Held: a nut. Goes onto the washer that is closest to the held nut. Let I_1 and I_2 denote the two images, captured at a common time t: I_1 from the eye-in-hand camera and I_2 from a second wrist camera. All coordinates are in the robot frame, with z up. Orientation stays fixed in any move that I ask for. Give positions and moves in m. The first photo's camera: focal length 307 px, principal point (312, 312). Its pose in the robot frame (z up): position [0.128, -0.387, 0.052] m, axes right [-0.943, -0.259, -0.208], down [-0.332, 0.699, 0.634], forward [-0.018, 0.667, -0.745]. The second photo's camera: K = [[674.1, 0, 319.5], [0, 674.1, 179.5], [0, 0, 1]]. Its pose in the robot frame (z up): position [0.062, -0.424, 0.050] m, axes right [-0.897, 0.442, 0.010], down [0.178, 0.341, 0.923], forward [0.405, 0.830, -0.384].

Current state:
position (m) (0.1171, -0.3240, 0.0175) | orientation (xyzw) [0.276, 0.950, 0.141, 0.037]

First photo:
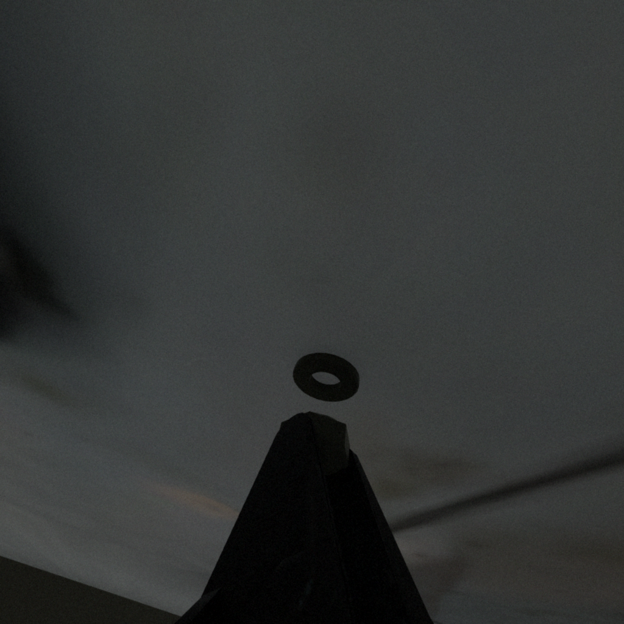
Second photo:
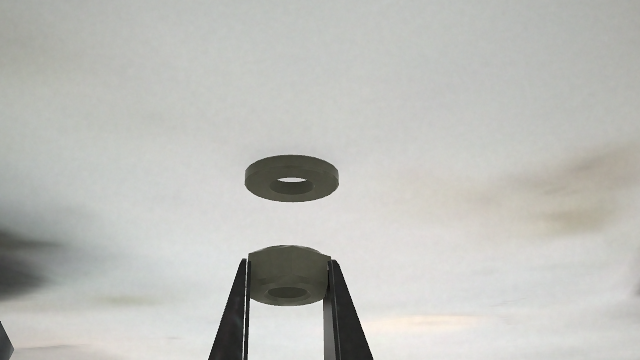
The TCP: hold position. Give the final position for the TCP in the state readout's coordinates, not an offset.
(0.1171, -0.3240, 0.0175)
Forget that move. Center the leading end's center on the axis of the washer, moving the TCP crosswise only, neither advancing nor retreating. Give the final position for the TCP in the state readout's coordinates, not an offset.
(0.1173, -0.3223, 0.0175)
